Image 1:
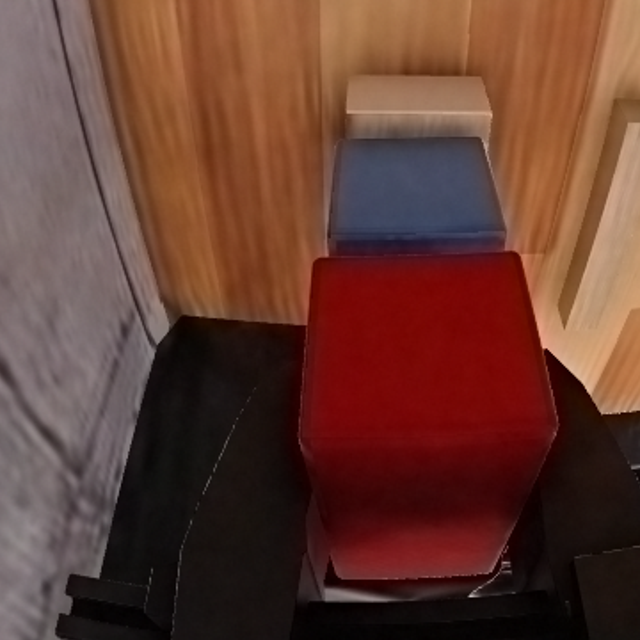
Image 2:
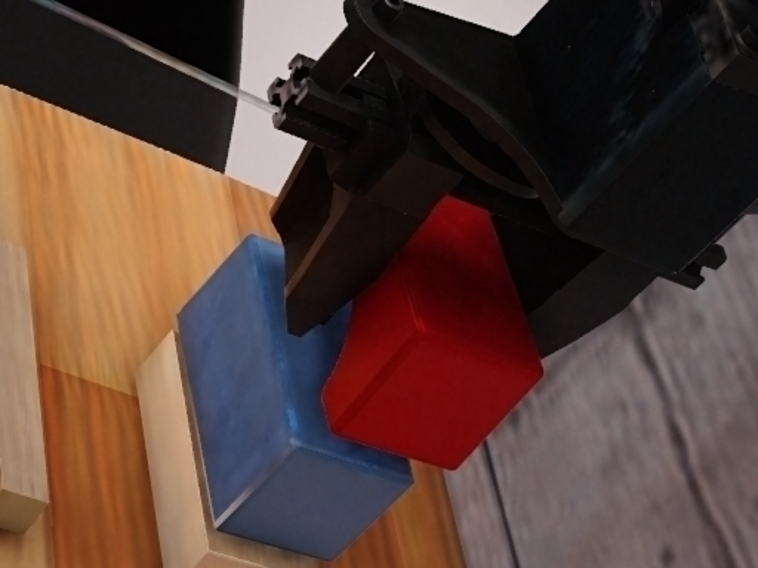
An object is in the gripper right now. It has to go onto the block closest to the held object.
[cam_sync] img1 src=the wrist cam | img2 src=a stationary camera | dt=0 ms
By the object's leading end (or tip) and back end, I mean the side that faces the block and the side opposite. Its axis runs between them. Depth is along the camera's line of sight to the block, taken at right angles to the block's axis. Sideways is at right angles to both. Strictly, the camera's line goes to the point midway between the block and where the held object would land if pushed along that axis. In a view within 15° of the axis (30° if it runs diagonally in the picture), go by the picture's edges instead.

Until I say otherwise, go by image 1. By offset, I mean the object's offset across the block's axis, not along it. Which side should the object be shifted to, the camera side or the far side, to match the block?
The far side, 4 mm.
